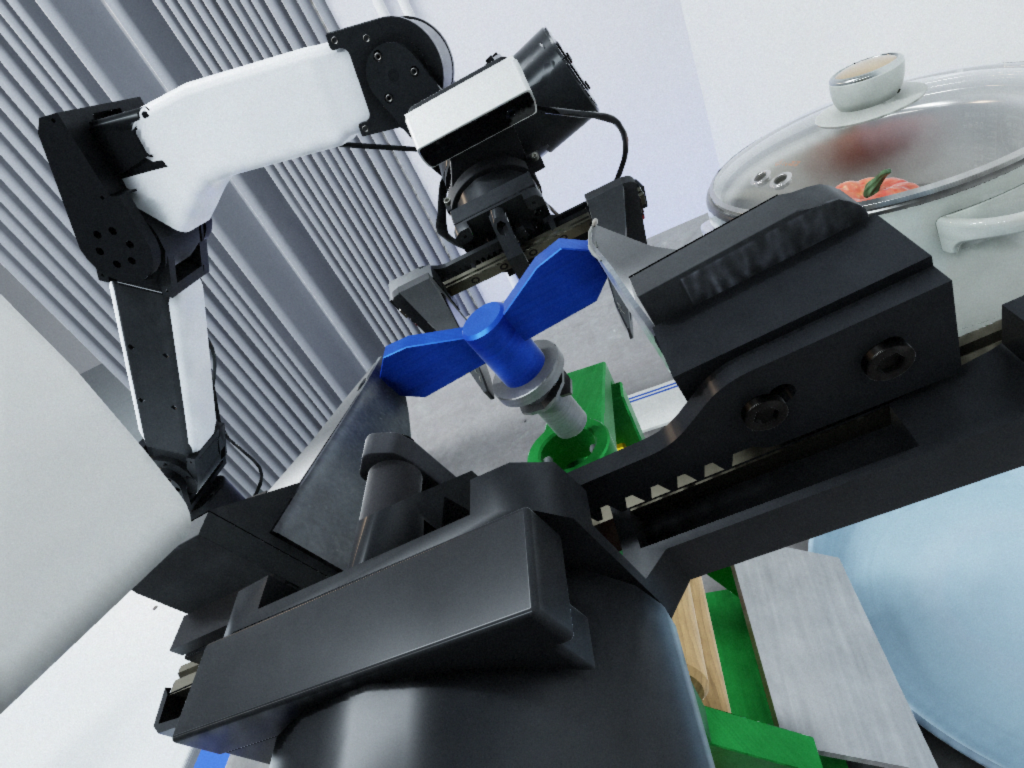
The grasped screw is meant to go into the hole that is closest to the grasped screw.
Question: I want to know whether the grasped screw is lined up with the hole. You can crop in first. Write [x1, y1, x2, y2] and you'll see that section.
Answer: [490, 250, 710, 470]
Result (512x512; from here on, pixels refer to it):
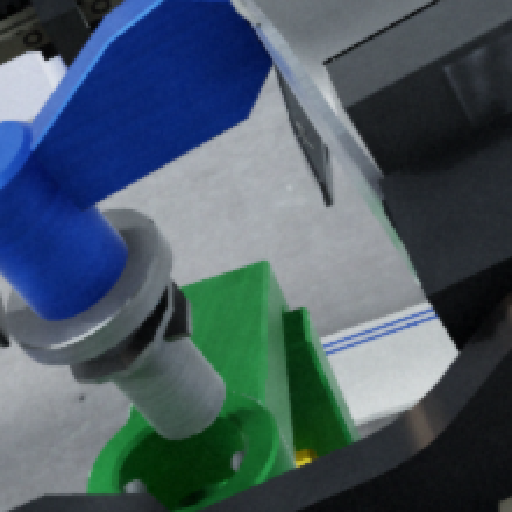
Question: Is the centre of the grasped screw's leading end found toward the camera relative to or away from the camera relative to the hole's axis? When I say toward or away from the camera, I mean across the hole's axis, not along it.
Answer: Away
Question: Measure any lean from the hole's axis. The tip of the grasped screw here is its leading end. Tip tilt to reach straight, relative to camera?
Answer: 5° toward the camera.
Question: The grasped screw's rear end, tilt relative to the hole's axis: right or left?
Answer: Left
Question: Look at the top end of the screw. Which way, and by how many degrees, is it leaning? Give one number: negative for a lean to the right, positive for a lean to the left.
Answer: +11°
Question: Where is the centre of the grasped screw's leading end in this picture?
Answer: (194, 410)
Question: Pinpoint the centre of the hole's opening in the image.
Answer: (178, 458)
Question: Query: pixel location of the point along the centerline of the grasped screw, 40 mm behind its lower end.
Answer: (37, 227)
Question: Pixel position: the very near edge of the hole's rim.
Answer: (198, 499)
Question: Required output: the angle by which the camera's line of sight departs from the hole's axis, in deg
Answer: 52 degrees
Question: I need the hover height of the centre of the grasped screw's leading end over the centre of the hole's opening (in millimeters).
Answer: 5.5 mm
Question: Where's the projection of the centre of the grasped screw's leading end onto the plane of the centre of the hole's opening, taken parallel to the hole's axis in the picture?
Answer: (207, 437)
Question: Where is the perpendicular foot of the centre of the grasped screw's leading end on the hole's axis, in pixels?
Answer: (164, 431)
